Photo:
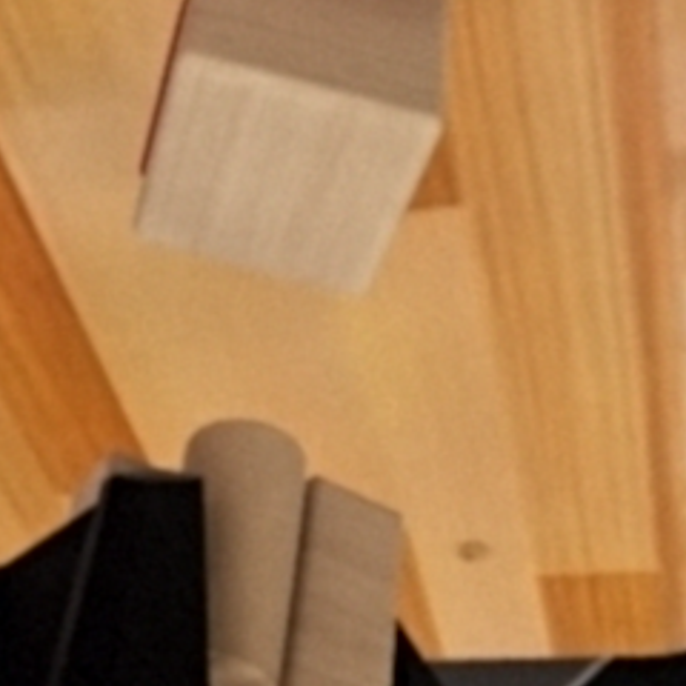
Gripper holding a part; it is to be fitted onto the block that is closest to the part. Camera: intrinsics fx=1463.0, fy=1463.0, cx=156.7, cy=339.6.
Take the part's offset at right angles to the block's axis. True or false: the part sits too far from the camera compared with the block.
True
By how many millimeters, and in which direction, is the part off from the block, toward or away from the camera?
13.1 mm away from the camera
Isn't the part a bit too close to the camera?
No
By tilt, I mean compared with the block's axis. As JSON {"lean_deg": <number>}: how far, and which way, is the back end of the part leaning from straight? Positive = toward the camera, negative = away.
{"lean_deg": -2}
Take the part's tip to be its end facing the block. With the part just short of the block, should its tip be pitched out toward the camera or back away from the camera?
Back away from the camera
